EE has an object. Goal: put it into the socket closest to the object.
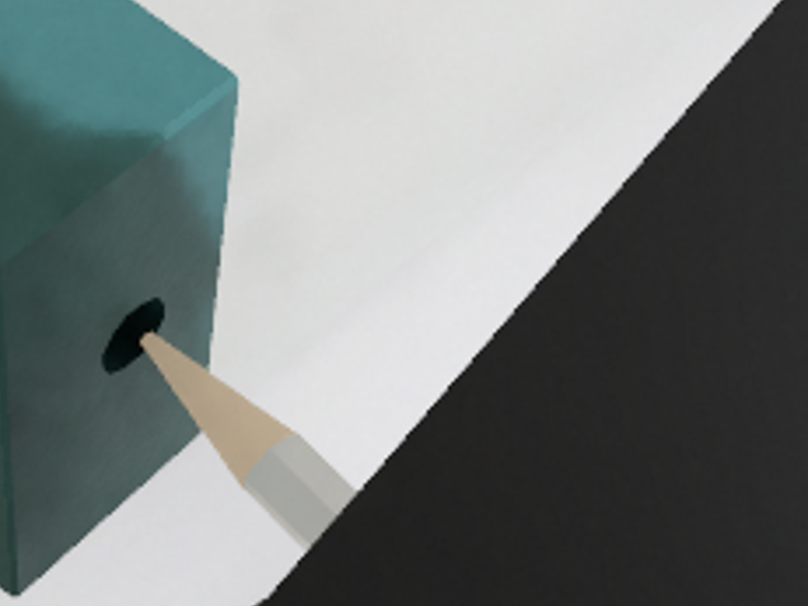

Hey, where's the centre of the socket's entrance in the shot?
x=133, y=336
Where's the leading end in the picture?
x=146, y=337
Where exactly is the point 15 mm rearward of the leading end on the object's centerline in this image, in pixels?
x=280, y=471
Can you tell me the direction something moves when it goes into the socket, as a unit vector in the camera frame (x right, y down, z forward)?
[-0.79, -0.59, 0.17]
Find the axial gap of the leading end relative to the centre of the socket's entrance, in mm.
0.2 mm
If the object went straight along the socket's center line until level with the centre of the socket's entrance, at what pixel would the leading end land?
x=145, y=336
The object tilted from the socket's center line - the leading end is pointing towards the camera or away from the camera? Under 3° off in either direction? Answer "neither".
neither
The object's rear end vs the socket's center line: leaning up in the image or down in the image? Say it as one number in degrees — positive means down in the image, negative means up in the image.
7
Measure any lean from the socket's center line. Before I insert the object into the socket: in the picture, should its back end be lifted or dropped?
Lifted
